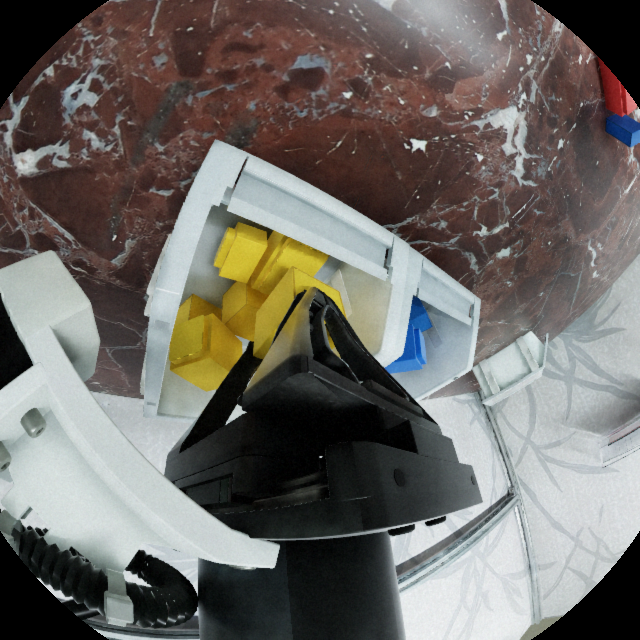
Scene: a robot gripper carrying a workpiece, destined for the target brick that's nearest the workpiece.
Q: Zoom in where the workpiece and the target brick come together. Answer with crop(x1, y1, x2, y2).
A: crop(180, 210, 350, 380)
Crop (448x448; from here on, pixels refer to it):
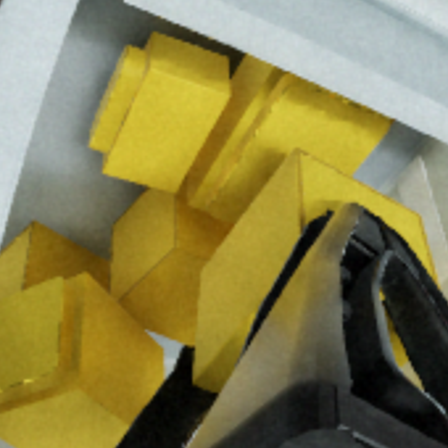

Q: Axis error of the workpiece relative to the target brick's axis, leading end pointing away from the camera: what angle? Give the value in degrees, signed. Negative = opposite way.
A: 9.0

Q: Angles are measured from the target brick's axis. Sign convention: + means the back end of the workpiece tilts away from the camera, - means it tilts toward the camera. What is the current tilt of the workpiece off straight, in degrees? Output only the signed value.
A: -9.0

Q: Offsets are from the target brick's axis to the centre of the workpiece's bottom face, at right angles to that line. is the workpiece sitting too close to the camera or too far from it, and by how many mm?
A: too far from the camera, 6 mm

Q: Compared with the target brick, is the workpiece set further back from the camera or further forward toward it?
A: Further back

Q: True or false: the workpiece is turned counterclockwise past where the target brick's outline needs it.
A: False
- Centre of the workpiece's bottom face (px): (308, 243)
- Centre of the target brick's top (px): (295, 170)
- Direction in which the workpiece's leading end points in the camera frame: [-0.11, -0.70, 0.71]
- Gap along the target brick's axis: 17 mm
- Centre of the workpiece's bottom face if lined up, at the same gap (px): (305, 225)
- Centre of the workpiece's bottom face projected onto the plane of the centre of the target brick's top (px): (298, 187)
